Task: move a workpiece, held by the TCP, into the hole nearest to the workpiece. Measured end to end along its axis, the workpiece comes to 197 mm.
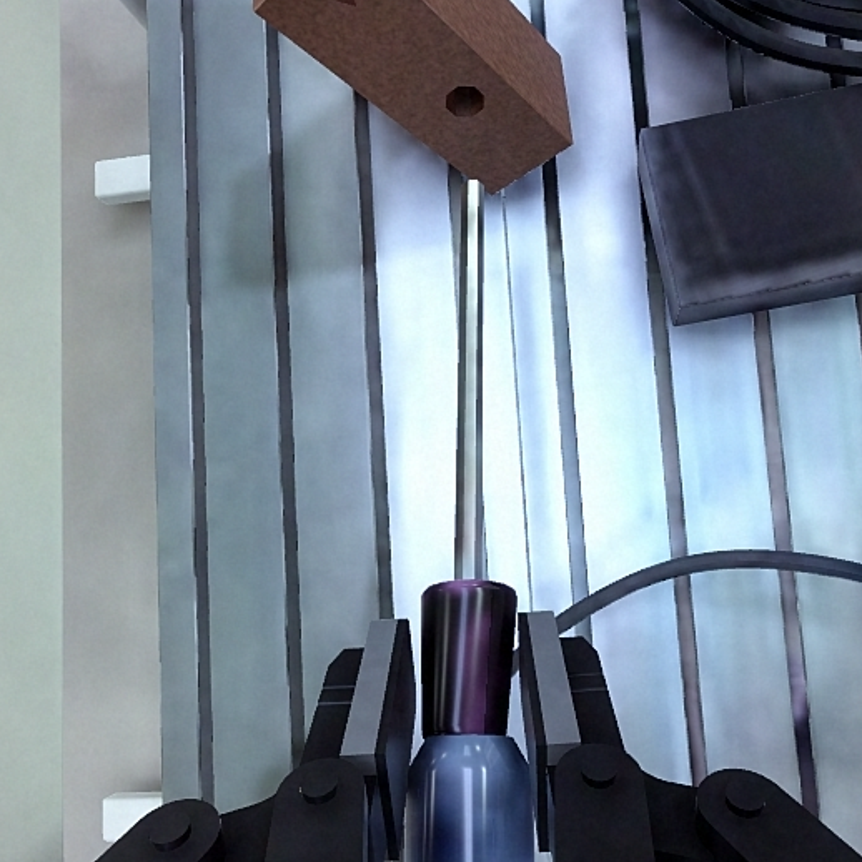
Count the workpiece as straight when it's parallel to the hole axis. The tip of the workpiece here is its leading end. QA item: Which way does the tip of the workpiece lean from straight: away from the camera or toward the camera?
The tip leans 2° away from the camera.
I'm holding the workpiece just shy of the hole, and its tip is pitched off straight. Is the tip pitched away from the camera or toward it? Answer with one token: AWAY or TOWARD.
AWAY
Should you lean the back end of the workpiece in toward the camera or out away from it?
away
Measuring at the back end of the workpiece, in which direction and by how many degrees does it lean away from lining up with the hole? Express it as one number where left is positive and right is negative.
+4°
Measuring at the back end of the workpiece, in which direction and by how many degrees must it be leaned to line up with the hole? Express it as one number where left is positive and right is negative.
-4°
